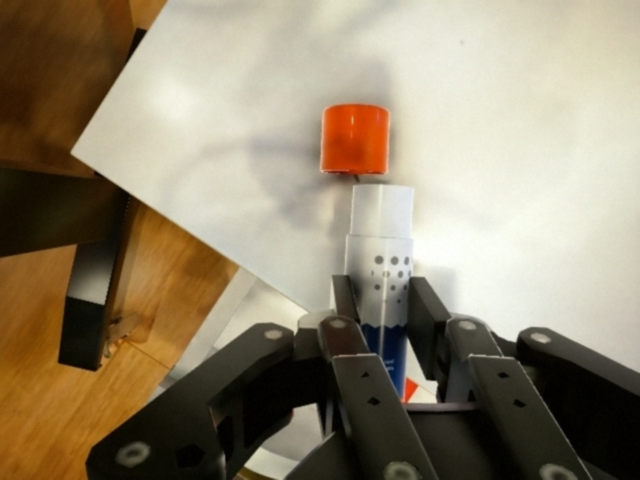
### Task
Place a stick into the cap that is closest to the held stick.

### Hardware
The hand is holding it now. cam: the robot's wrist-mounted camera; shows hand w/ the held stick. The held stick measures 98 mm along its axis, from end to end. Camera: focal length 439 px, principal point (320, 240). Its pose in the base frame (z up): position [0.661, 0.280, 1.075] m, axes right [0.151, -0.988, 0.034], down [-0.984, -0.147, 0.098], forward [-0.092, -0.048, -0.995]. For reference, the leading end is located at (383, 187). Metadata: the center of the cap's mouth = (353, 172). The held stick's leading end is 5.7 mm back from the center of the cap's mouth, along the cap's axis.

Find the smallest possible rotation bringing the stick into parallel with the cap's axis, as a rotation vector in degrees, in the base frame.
[0, -4, 1]

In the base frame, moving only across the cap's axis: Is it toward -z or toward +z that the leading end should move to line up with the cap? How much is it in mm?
Can't tell exactly from this view: somewhere between 17 mm -z and 3 mm -z. A closer look or another angle would help.

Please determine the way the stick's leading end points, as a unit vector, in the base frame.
[0.99, 0.09, -0.06]

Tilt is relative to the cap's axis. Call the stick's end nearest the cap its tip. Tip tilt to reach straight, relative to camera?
4° toward the camera.

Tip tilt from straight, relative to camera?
4° away from the camera.

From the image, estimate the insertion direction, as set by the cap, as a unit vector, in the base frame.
[0.99, 0.12, 0.00]

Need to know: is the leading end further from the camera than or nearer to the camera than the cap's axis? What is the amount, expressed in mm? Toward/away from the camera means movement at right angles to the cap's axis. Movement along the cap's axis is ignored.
Hard to tell from this view: somewhere between 24 mm nearer and 2 mm further. I'd look again from closer, or from another side.

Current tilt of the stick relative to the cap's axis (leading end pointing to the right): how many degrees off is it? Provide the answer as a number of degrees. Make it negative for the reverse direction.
1

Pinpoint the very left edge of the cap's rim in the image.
(322, 171)

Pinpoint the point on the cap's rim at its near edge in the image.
(352, 170)

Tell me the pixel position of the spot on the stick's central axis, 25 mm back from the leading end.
(379, 251)

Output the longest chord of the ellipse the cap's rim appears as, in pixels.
61 px

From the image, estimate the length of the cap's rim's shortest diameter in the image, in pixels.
3 px

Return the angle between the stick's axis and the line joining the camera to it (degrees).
85°

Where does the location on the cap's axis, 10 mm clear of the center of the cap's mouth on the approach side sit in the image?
(352, 197)

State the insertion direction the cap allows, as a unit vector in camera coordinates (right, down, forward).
[0.04, -0.99, -0.10]

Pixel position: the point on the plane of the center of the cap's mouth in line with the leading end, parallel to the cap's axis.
(383, 172)

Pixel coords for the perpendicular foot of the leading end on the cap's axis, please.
(353, 186)
